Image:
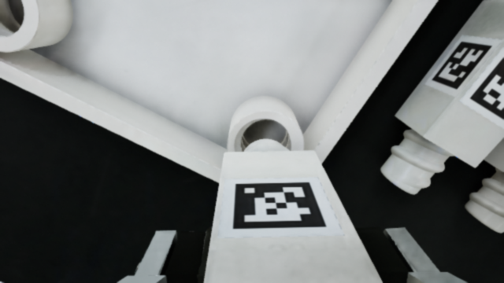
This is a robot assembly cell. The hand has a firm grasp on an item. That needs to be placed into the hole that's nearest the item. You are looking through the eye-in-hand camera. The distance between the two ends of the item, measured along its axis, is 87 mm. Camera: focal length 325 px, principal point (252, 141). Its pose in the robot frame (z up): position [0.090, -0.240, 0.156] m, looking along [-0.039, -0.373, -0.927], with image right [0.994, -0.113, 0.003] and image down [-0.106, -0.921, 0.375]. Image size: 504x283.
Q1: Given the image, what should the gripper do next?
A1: Shift the item 5.9 mm nearer to the camera. Then push it straight in.
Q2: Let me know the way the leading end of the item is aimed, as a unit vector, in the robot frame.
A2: [-0.02, -0.02, -1.00]
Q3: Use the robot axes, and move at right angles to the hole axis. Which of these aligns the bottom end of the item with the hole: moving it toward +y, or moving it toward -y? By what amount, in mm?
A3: +y, 5.9 mm
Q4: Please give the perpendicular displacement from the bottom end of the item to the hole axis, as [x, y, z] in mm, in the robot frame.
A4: [0.1, 5.9, 0.0]
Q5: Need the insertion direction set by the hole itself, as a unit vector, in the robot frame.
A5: [0.00, 0.00, -1.00]
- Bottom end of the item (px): (265, 160)
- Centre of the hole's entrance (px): (263, 145)
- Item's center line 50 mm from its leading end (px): (275, 235)
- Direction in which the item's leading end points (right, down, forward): [-0.02, -0.36, 0.93]
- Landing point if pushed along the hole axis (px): (264, 158)
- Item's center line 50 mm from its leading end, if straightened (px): (272, 237)
